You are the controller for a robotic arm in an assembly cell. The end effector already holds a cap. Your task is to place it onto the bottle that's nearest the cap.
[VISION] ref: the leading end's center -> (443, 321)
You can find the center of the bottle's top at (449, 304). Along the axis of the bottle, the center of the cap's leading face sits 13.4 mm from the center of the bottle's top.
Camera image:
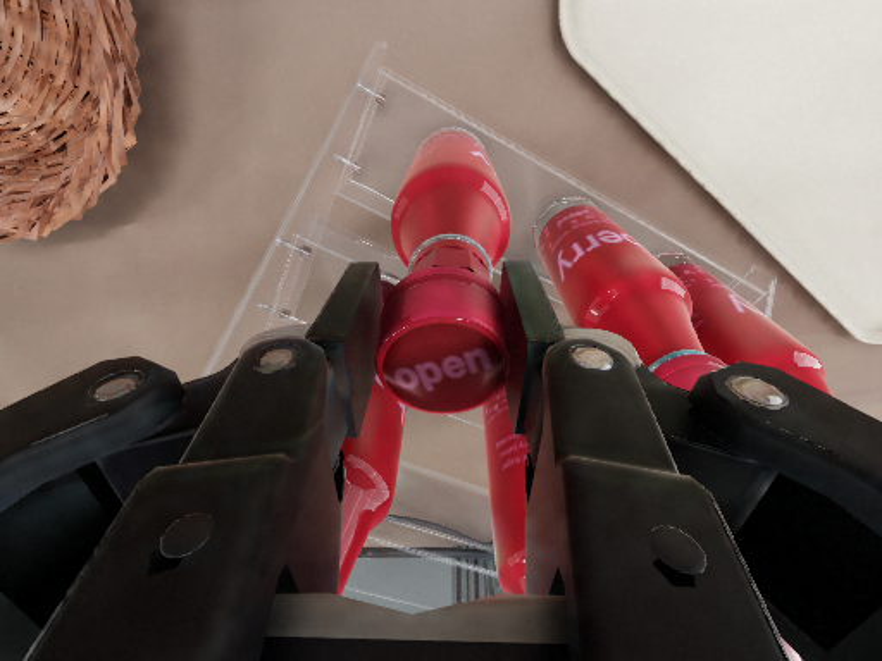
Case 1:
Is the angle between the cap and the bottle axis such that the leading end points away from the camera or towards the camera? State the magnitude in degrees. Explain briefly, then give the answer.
If it were straight, the cap would be seen about 32° from end-on
It's seen about 36° from end-on
Its back end leans 36 - 32 = 4° away from the camera, so its leading end points towards the camera
Answer: 4° towards

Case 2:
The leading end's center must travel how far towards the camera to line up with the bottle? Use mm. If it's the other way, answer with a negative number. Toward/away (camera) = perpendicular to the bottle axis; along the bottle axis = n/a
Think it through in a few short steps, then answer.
Leading end at (443, 321), bottle at (449, 304)
Gap along the axis ≈ 13.4 mm
Pushed straight on, it lands at (444, 294)
Its miss has a component of 9.8 px towards the camera
Scale that way ≈ 3.29 px/mm
Offset = 9.8 / 3.29 = 3.0 mm
Answer: -3.0

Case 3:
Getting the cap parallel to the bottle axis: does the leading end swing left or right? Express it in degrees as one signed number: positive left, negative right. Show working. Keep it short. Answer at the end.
Leading end at (443, 321)
10 mm back along its center line: (443, 348)
If it were straight, that would be at (442, 345)
The difference has a component of 0.6 px right
At about 4.64 px/mm, that's 0.6 / 4.64 = 0.1 mm
Its back end leans asin(0.1 / 10) = 1° that way, so its leading end points left
Answer: -1

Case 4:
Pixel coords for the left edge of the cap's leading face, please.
(382, 320)

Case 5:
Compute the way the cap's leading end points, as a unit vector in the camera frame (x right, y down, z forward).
[0.01, -0.60, 0.80]
